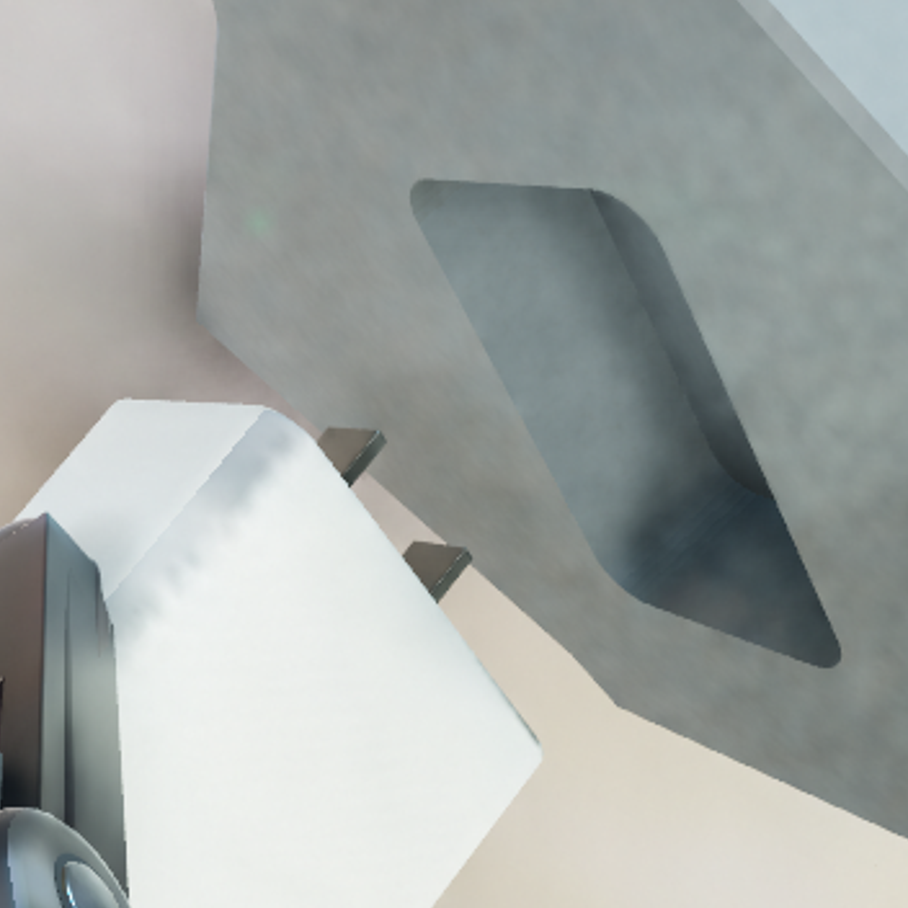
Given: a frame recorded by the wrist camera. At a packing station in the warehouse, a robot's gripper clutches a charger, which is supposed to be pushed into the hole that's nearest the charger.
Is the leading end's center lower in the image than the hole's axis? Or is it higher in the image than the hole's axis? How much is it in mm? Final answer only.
higher, 7.0 mm

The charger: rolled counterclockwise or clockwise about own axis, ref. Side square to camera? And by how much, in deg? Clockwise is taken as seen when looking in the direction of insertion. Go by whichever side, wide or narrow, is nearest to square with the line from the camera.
clockwise, 35°

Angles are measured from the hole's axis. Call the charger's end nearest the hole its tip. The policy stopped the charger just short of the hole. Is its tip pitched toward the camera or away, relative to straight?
Its tip is pitched away from the camera.

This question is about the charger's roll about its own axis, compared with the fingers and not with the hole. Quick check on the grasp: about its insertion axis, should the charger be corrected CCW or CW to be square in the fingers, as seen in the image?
CCW

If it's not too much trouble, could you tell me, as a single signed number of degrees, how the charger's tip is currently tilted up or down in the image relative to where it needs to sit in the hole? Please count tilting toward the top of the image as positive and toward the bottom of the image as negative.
+9°

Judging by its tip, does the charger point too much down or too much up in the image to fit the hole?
up

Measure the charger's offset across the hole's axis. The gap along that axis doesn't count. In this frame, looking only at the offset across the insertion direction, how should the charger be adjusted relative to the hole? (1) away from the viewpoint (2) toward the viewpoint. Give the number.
2

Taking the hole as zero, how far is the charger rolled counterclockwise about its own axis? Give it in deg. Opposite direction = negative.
1
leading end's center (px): (402, 491)
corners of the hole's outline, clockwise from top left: (392, 174), (638, 193), (857, 682), (612, 591)
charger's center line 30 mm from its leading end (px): (160, 796)
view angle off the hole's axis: 65°
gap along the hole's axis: 8.5 mm
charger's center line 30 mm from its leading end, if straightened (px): (107, 753)
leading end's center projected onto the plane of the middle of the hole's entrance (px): (483, 418)
